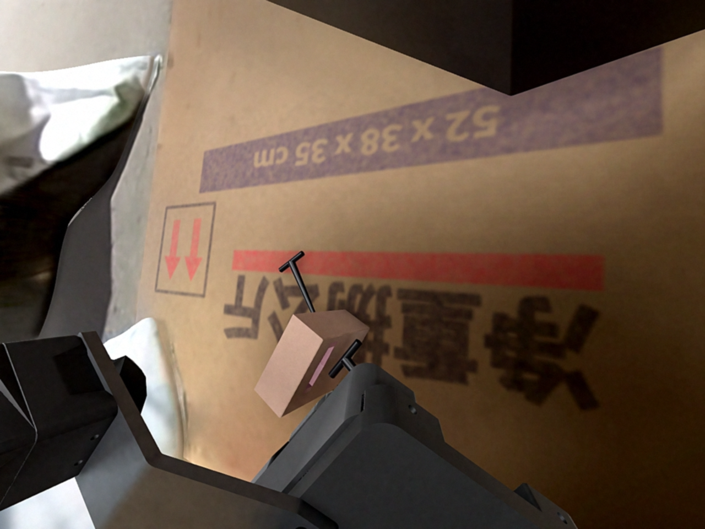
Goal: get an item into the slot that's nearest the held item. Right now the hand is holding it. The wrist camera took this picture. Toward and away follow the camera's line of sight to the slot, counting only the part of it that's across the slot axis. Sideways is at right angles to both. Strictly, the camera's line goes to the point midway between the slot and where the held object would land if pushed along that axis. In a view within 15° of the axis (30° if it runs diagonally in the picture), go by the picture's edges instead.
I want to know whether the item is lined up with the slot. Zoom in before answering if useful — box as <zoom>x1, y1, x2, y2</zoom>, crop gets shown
<zoom>280, 270, 410, 400</zoom>
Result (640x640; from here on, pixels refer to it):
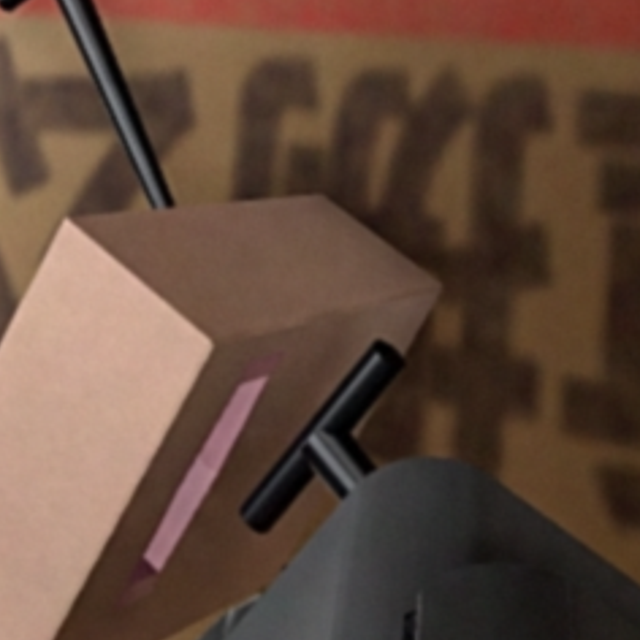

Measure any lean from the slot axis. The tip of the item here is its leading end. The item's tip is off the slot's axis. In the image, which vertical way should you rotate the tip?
Down

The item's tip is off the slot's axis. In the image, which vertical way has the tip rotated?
Up
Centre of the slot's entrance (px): (198, 480)
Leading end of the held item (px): (309, 422)
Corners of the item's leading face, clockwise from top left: (367, 340), (385, 337), (254, 499), (233, 505)
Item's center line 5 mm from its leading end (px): (334, 454)
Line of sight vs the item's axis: 73°
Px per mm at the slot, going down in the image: 8.5
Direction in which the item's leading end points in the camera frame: [-0.63, -0.61, 0.48]
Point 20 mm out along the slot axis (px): (318, 590)
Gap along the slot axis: 7.9 mm
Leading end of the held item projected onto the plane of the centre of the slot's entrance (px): (261, 382)
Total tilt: 10°
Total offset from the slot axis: 14.5 mm
